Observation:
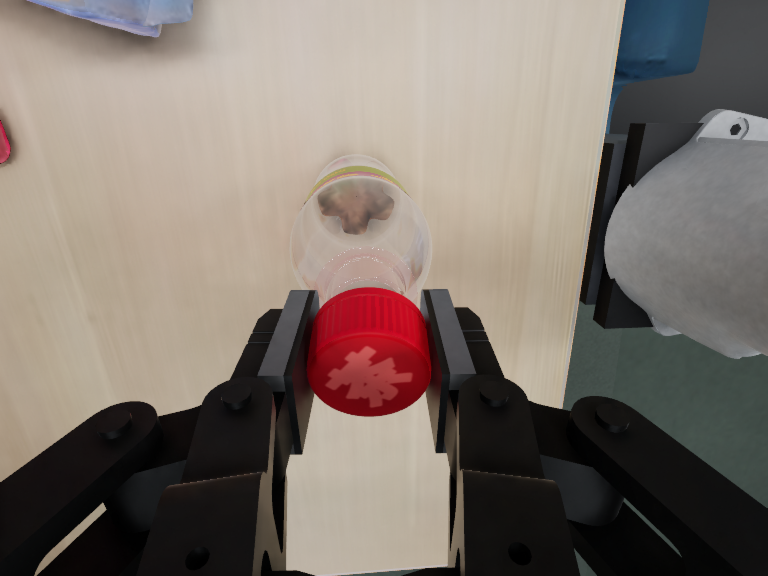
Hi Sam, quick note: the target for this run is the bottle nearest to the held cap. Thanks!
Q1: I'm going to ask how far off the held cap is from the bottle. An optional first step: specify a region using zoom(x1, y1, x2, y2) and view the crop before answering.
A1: zoom(300, 230, 470, 400)
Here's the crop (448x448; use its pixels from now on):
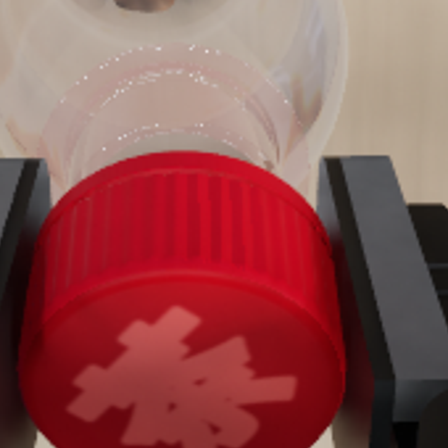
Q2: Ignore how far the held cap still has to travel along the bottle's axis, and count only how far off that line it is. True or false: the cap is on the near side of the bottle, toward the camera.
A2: True
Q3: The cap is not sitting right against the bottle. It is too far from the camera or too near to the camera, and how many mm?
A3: Too near to the camera, by 0.7 mm.
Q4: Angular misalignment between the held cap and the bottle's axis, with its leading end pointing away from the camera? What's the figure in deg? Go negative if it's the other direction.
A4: -14
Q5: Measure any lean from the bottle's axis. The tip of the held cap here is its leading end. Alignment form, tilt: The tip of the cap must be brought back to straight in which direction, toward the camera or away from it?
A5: The tip must be brought back 14° away from the camera.
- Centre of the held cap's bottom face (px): (183,270)
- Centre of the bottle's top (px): (178,229)
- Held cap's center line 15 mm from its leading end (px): (181,384)
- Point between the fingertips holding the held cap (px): (183,268)
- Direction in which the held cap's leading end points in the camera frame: [-0.02, -0.58, 0.82]
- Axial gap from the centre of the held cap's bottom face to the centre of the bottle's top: 11.2 mm
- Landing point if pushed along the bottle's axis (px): (179,222)
